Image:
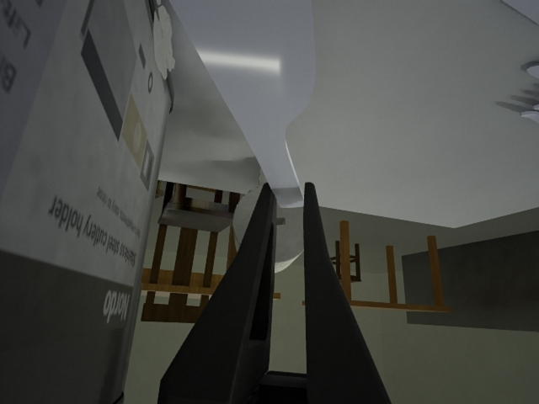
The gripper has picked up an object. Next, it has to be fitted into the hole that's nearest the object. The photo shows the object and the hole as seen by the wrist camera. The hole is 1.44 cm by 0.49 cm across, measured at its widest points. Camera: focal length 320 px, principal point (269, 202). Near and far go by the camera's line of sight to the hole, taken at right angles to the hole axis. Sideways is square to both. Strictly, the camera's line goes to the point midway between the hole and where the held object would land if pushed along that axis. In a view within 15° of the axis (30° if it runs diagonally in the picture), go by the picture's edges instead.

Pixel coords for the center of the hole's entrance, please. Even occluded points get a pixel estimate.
(273, 221)

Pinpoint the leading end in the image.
(292, 205)

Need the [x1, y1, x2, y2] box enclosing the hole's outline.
[262, 217, 285, 225]

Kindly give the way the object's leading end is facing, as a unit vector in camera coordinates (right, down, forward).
[0.13, 0.23, 0.96]

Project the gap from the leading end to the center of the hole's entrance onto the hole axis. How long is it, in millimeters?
41.4 mm

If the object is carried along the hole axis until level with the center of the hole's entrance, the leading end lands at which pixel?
(283, 226)

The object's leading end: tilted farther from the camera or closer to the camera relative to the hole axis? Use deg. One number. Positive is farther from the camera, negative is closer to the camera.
9

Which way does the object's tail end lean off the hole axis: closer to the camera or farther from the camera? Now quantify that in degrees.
9 deg closer

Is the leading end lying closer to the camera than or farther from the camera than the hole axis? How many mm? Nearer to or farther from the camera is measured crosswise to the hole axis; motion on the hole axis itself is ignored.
0.9 mm closer

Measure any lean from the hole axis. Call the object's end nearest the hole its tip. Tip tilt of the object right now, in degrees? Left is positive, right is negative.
-9°

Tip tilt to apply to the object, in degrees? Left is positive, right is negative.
+9°
